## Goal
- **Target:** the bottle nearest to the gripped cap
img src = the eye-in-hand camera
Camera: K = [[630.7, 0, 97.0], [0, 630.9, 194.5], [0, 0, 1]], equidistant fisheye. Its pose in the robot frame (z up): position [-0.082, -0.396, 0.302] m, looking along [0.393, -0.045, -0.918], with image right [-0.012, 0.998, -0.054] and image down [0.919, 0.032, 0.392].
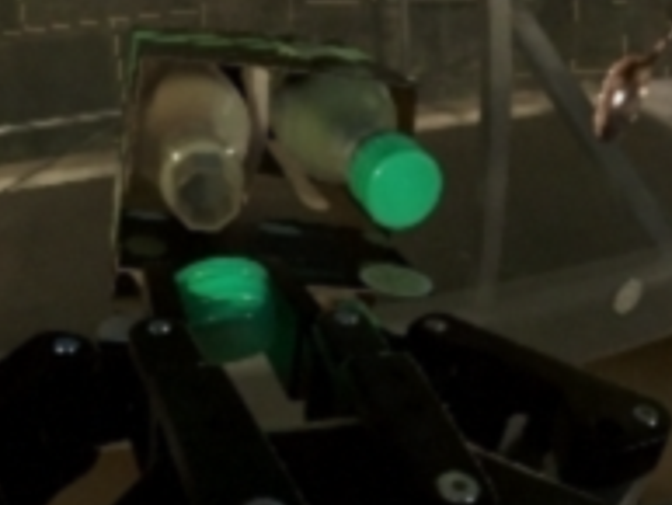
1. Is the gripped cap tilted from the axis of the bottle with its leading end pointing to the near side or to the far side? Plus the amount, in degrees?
27 degrees to the near side
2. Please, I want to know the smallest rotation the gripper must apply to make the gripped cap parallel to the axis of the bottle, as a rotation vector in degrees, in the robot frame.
[3, -27, 0]
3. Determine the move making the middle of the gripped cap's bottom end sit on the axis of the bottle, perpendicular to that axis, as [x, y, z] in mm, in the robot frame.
[-11.1, -1.0, 0.0]
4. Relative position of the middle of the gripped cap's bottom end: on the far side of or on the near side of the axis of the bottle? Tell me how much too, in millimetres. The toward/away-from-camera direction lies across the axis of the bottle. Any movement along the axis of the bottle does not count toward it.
10.8 mm to the far side
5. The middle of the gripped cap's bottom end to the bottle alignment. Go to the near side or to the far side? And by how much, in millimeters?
10.8 mm to the near side
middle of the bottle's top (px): (206, 199)
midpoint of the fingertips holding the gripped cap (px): (212, 293)
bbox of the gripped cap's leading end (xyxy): [167, 255, 268, 309]
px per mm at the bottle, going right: 3.5
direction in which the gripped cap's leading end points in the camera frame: [0.00, -0.77, 0.64]
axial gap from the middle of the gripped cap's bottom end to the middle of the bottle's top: 28.4 mm
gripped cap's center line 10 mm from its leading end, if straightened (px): (222, 306)
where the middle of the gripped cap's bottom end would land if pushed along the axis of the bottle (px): (207, 234)
